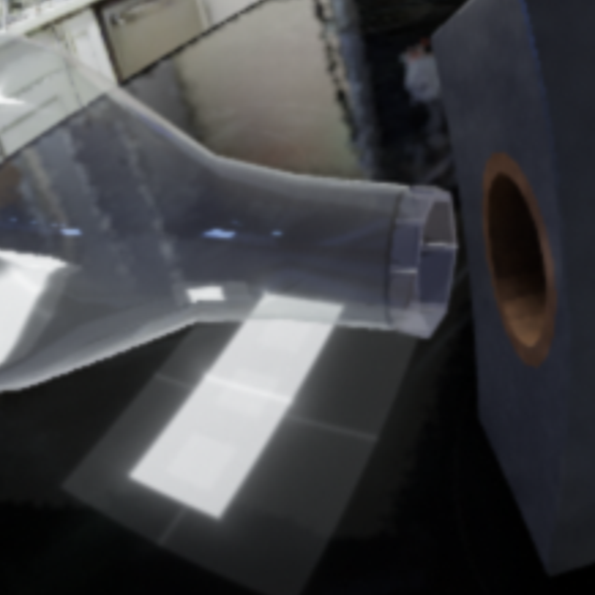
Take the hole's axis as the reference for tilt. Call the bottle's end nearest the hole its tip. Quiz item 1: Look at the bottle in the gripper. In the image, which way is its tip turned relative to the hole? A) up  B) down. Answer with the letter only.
B
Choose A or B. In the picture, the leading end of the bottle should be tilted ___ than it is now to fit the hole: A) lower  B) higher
B
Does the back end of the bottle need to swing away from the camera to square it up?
Yes
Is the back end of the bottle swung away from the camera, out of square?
No
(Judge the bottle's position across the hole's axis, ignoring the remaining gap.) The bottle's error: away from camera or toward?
Toward the camera.
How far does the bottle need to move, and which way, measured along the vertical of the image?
2.6 mm toward the bottom
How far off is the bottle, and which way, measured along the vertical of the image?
2.6 mm toward the top
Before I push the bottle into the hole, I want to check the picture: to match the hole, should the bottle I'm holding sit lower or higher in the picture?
lower
